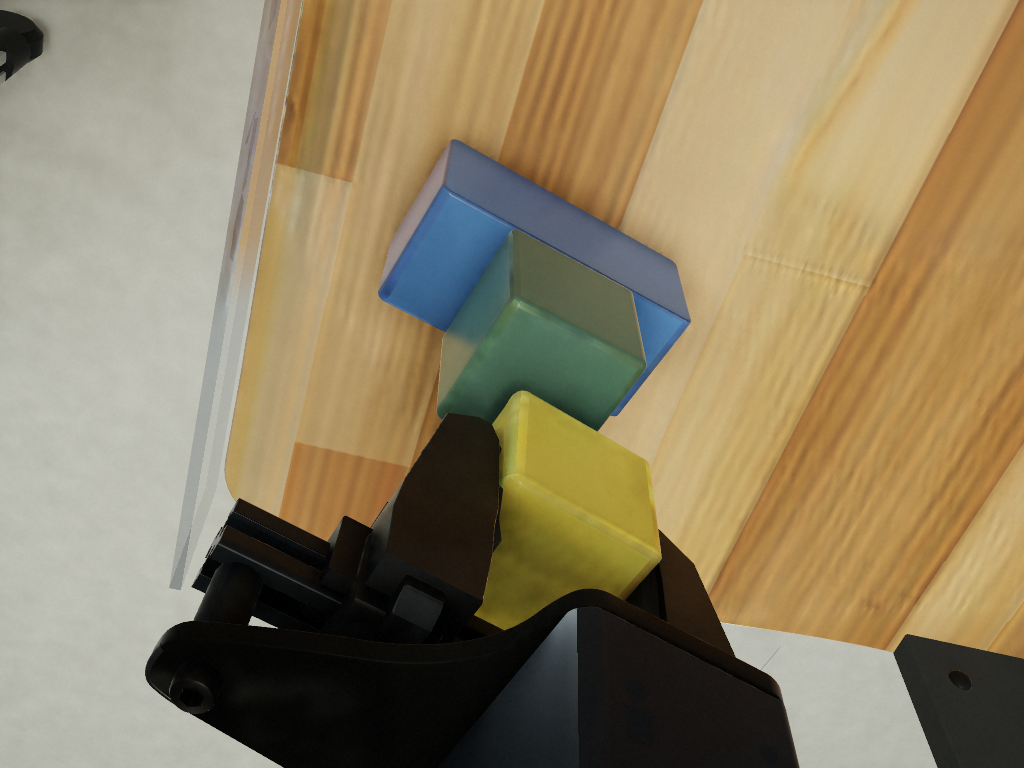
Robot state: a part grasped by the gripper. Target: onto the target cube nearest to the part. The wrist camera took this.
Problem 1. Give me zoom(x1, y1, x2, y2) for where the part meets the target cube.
zoom(280, 210, 730, 660)
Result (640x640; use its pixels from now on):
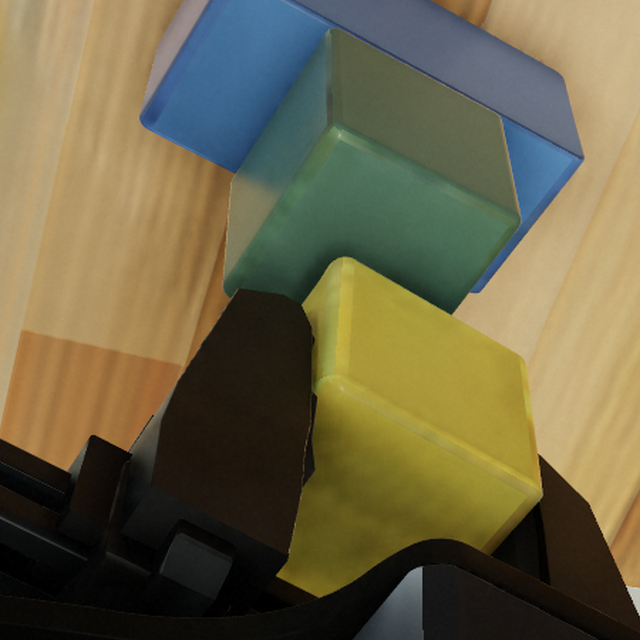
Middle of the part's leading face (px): (372, 386)
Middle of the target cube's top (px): (370, 261)
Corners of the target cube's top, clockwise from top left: (333, 124), (527, 224), (403, 384), (217, 297)
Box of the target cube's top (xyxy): [217, 124, 527, 384]
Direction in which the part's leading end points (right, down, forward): [0.04, -0.48, 0.88]
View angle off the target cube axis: 33.6°
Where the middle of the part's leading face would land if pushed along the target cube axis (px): (371, 344)

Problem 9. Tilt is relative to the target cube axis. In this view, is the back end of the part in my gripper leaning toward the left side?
Yes

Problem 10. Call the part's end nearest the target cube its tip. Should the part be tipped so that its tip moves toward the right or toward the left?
Its tip should move toward the left.

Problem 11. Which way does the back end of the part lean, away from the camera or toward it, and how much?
Toward the camera, 4.7 degrees.

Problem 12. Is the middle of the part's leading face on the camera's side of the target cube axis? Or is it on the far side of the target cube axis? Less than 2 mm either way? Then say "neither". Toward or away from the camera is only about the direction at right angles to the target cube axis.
Far side

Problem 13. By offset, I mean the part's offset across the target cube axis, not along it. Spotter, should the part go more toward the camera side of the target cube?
Yes

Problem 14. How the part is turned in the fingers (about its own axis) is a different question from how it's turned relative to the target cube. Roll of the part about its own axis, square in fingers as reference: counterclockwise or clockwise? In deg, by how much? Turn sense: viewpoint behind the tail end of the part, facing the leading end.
1.0° clockwise

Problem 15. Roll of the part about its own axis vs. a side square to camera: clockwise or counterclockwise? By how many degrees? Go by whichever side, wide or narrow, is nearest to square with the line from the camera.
31.6° clockwise

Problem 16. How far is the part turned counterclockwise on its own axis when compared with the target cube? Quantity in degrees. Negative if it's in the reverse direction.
-2.0
